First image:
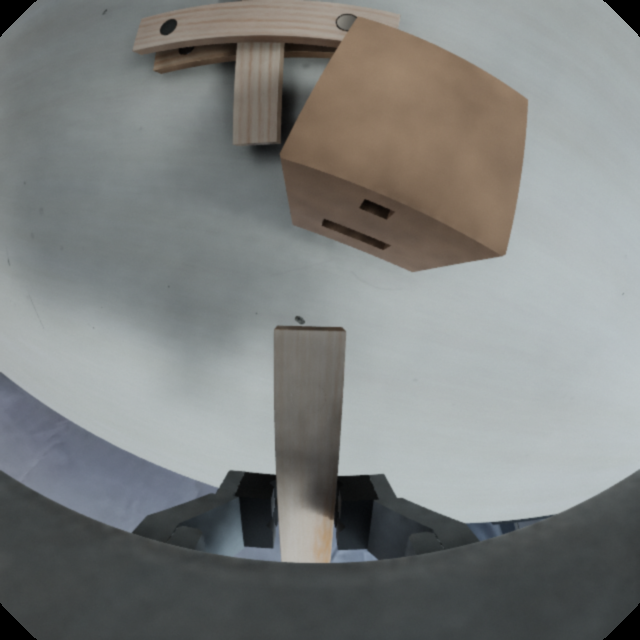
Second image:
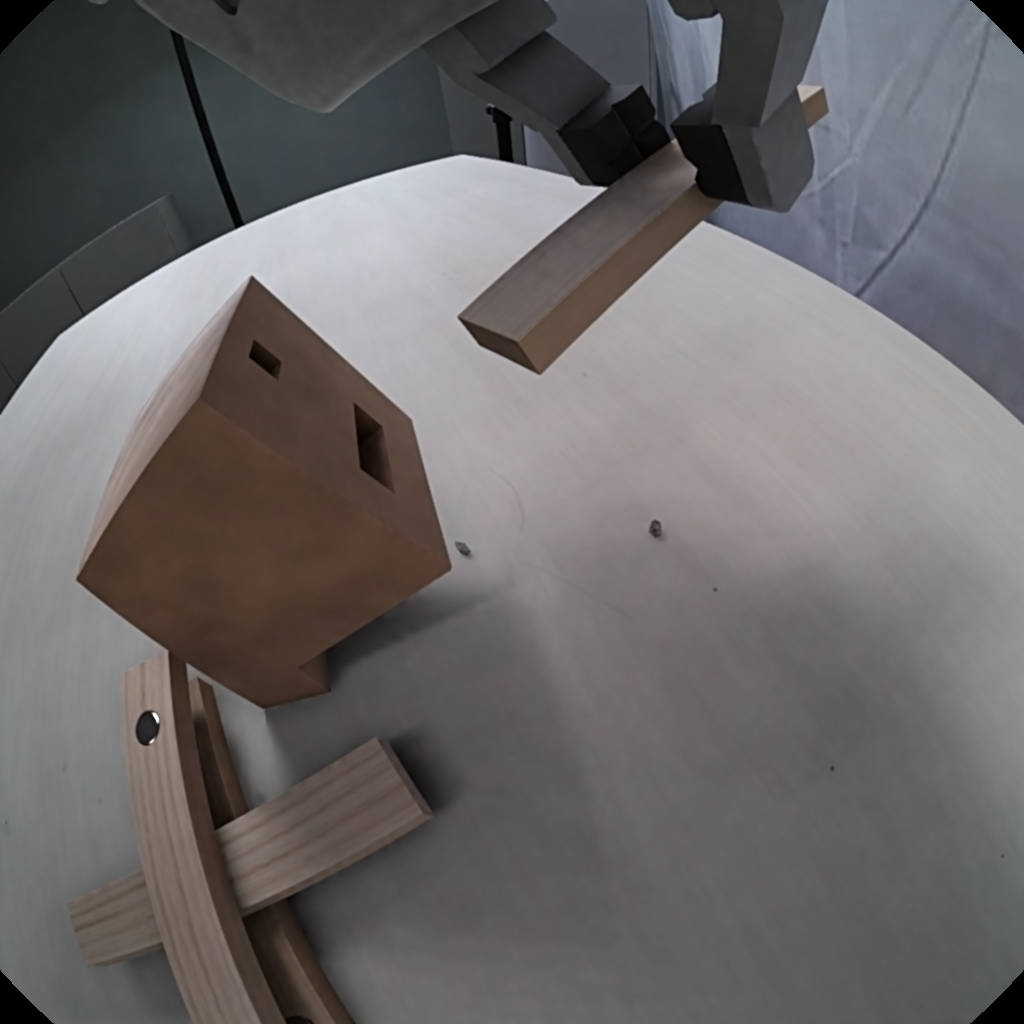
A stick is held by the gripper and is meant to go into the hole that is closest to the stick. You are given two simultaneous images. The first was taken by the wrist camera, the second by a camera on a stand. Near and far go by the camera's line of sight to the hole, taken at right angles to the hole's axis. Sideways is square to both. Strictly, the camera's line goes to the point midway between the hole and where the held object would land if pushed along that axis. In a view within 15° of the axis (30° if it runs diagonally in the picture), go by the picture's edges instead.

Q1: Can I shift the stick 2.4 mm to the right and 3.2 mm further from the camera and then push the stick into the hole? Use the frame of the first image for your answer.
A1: No. Tilt the stick's back end 18° to the left and 3° nearer to the camera, pivoting on its leading end. Then make that move, and guide it straight in.
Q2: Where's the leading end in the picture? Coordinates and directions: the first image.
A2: (310, 327)
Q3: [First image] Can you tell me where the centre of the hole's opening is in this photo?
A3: (354, 234)
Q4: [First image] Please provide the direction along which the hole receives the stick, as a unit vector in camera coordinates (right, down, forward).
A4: [0.35, -0.93, -0.07]
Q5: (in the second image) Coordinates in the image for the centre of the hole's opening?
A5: (372, 445)
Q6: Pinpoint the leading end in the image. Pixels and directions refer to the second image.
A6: (495, 344)
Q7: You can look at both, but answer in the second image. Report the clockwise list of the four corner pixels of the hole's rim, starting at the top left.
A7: (353, 401), (383, 426), (395, 494), (360, 468)
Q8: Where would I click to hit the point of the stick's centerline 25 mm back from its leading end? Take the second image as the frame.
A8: (601, 247)
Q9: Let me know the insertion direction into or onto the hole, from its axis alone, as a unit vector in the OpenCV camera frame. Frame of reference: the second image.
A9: [-0.82, 0.54, 0.22]
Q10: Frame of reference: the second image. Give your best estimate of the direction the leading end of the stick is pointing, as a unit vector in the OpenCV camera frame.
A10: [-0.69, 0.73, -0.01]
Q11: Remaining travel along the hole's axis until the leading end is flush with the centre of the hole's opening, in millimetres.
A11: 27.0 mm
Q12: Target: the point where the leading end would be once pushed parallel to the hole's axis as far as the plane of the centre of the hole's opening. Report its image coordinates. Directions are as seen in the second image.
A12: (361, 445)
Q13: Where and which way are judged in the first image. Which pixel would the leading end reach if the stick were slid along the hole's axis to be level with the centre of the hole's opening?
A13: (347, 228)
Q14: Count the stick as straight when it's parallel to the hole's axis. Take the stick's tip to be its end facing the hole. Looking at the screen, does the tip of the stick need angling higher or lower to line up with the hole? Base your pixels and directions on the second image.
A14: Higher
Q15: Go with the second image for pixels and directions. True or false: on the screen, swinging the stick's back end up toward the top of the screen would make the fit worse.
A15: True
